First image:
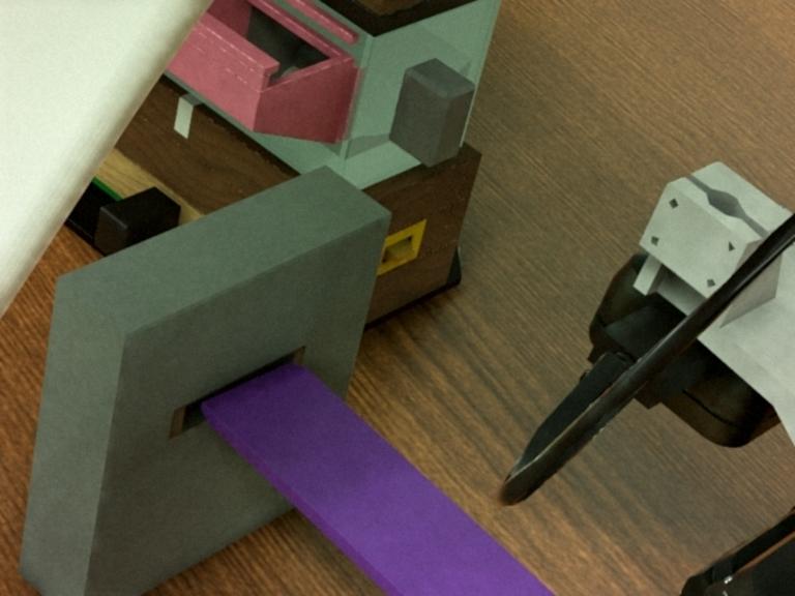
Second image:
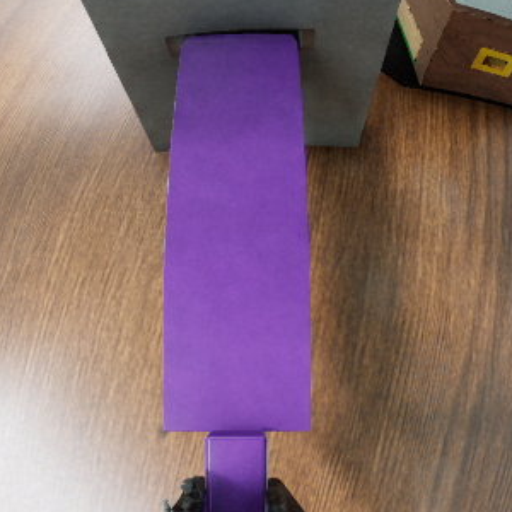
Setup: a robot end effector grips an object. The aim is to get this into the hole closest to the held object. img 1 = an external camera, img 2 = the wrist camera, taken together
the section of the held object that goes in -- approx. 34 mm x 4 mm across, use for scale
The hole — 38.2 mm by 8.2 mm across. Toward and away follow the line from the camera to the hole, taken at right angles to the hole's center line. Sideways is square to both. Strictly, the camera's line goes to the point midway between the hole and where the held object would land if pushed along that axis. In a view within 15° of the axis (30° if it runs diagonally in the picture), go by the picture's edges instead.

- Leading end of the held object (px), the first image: (246, 383)
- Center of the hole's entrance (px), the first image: (239, 391)
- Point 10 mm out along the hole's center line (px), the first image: (266, 413)
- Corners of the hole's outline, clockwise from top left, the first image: (185, 407), (295, 352), (289, 376), (180, 431)
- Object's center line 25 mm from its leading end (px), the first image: (313, 446)
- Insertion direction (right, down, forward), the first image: [-0.71, -0.53, 0.45]
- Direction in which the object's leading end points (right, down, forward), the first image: [-0.69, -0.60, 0.40]
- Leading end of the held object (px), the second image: (239, 35)
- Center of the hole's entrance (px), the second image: (240, 40)
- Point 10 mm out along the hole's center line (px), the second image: (239, 59)
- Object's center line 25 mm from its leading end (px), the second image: (238, 91)
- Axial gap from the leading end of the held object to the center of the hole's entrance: 1.7 mm
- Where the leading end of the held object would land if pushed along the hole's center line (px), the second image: (239, 32)
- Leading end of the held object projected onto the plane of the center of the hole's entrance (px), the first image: (241, 380)

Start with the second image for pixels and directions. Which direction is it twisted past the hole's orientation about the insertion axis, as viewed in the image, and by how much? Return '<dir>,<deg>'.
clockwise,3

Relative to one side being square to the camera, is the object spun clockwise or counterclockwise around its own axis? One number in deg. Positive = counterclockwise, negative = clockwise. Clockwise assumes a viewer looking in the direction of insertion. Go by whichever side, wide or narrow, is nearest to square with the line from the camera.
3

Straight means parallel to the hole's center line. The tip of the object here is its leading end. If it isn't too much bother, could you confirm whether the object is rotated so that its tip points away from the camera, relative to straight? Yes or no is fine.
No

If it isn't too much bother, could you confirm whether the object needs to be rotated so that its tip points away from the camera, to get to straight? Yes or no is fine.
Yes

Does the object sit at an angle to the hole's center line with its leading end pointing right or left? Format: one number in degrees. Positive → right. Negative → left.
0

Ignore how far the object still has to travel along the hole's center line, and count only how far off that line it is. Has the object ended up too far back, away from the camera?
No

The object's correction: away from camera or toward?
Away from the camera.
